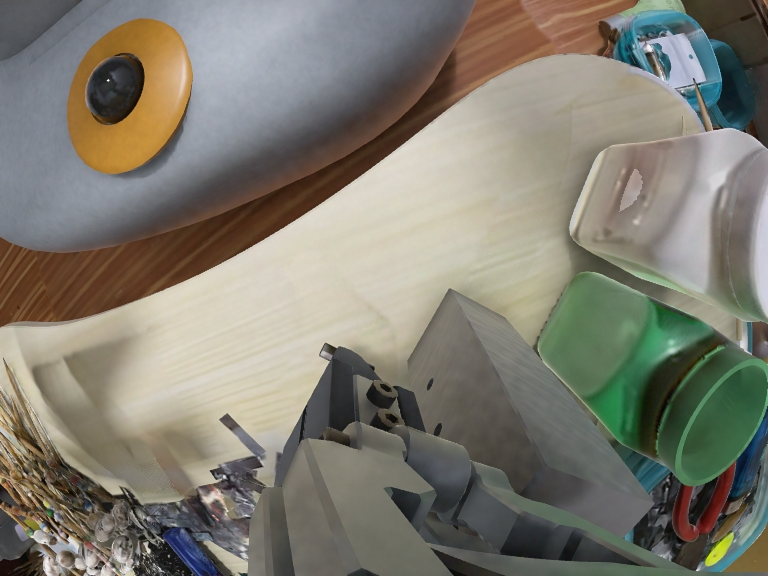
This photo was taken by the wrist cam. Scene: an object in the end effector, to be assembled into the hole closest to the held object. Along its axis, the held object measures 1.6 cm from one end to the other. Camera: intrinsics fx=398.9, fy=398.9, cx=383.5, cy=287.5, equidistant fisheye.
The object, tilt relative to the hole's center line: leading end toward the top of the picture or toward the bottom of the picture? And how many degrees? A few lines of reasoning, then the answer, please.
Leading end at (371, 373)
10 mm back along its center line: (341, 358)
If it were straight, that would be at (341, 358)
The difference has a component of 0.3 px toward the bottom of the picture
At about 3.36 px/mm, that's 0.3 / 3.36 = 0.1 mm
Its tail end leans asin(0.1 / 10) = 1° that way, so its leading end points toward the top of the picture
Answer: up, 1°
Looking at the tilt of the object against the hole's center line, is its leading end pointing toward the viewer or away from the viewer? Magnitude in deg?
away, 4°
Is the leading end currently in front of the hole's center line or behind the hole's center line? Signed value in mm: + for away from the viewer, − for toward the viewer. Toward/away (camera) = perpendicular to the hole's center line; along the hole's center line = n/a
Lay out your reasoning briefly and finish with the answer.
Leading end at (371, 373), hole at (437, 430)
Gap along the axis ≈ 25.3 mm
Pushed straight in, it lands at (444, 407)
Its miss has a component of 3.8 px away from the viewer
Scale that way ≈ 1.09 px/mm
Offset = 3.8 / 1.09 = 3.5 mm
Answer: 3.5
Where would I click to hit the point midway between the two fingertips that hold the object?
(345, 352)
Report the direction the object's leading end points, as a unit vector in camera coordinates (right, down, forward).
[0.88, 0.46, 0.14]
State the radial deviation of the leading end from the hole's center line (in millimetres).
8.3 mm
